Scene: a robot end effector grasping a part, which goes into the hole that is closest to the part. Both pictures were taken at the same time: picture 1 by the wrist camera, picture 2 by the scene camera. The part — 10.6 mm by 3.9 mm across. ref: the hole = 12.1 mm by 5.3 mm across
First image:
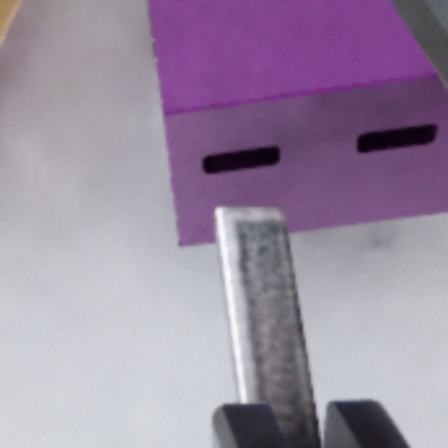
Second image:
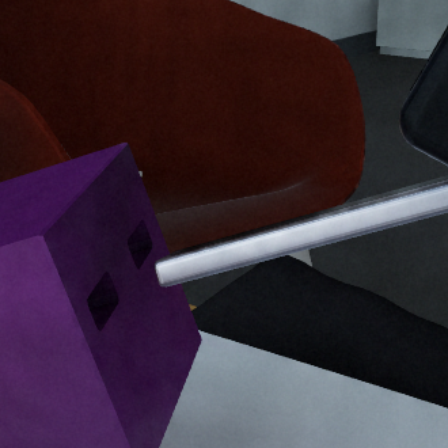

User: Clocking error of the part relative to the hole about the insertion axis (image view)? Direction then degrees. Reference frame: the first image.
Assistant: CW 13 deg
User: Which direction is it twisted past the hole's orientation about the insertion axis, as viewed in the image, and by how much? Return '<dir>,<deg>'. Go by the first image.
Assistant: clockwise,13
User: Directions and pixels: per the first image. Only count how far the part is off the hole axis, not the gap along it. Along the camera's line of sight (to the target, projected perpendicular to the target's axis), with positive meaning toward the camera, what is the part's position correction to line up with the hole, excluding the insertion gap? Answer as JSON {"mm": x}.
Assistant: {"mm": -2}
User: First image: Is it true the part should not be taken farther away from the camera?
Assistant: No
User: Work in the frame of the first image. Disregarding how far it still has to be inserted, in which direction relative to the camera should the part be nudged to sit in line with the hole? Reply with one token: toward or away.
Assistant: away
